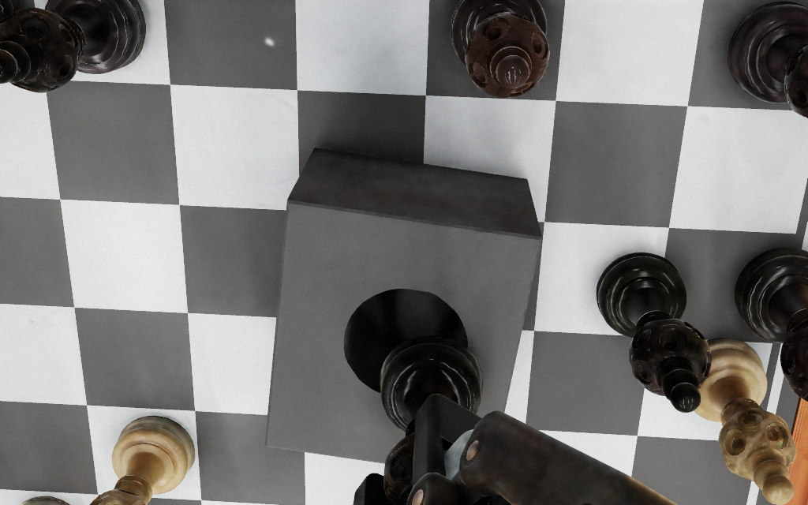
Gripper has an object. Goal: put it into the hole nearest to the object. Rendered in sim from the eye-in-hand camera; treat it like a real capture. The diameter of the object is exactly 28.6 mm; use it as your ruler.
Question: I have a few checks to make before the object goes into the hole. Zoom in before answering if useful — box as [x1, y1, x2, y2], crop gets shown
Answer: [230, 200, 530, 500]
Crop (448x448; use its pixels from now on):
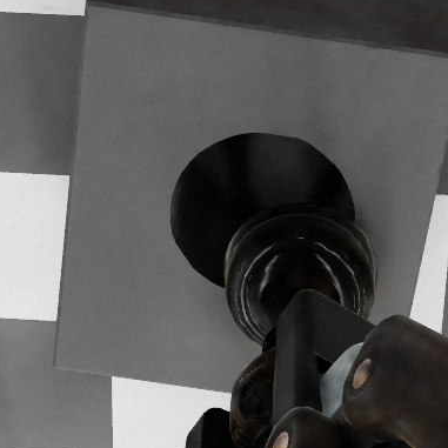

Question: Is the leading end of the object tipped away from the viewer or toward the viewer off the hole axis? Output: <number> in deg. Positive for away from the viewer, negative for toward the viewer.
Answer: 0

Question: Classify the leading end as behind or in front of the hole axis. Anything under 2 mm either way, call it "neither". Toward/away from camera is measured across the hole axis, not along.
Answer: behind
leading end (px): (301, 268)
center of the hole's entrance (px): (263, 217)
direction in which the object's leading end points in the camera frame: [0.06, -0.38, 0.92]
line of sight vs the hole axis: 29°
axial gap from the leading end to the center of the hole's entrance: 3.7 mm
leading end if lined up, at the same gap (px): (262, 226)
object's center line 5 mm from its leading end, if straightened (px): (300, 282)
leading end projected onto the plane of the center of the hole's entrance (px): (301, 258)
